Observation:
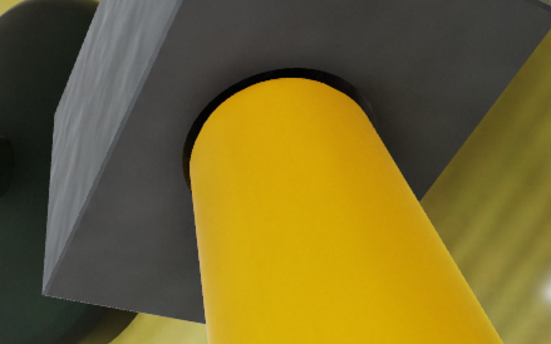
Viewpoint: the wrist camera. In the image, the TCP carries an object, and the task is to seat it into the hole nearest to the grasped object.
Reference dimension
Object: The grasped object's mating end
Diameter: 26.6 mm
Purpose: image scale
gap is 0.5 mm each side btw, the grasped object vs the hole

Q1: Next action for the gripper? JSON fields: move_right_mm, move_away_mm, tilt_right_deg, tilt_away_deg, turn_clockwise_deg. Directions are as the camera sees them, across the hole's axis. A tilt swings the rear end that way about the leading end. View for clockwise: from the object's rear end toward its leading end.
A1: {"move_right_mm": 0.1, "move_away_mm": 2.5, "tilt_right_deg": 1, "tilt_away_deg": 1, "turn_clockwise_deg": 0}
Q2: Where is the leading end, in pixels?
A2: [279, 148]
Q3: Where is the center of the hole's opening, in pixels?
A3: [281, 154]
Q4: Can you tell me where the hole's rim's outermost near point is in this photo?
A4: [253, 75]
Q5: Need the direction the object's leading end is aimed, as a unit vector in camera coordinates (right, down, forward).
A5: [-0.15, -0.56, 0.81]
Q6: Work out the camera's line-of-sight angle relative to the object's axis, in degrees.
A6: 38
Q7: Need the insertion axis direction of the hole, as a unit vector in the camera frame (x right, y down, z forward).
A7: [-0.17, -0.57, 0.80]
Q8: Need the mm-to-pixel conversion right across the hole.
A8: 7.2
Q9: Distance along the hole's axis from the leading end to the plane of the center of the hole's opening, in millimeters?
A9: 1.7 mm
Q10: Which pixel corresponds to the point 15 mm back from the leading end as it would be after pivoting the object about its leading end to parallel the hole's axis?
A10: [306, 225]
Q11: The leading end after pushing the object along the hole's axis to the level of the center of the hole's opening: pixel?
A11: [276, 141]
